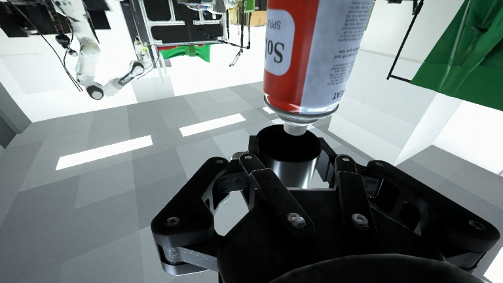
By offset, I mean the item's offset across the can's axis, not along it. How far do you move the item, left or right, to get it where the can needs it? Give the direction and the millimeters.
4 mm right
